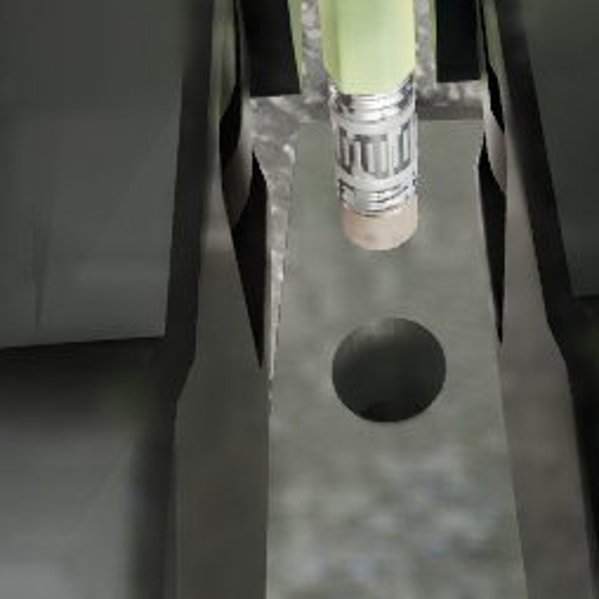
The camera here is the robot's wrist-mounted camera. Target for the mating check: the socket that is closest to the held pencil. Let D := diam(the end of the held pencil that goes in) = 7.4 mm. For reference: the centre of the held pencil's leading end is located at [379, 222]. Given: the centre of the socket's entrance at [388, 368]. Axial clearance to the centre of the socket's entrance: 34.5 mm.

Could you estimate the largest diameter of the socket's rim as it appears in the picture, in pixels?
115 px

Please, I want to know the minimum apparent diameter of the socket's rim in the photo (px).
104 px

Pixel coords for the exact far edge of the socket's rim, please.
[384, 317]

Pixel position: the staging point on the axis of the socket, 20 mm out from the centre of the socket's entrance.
[379, 255]

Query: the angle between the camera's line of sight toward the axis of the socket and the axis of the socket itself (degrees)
31.5°

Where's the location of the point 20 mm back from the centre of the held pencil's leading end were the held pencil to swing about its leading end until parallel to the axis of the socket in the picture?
[368, 73]

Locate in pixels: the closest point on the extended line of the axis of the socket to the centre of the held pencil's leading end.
[372, 161]

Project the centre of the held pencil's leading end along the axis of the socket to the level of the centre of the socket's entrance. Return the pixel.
[396, 428]

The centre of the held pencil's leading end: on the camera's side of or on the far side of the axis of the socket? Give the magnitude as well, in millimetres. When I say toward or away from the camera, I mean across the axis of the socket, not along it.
Camera's side, 6.8 mm

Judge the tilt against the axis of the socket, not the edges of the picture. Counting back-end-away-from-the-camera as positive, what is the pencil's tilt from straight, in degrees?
4.4 degrees

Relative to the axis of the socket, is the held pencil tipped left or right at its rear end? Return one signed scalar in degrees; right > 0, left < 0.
0.6

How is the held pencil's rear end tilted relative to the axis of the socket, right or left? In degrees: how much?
Right, 0.6°
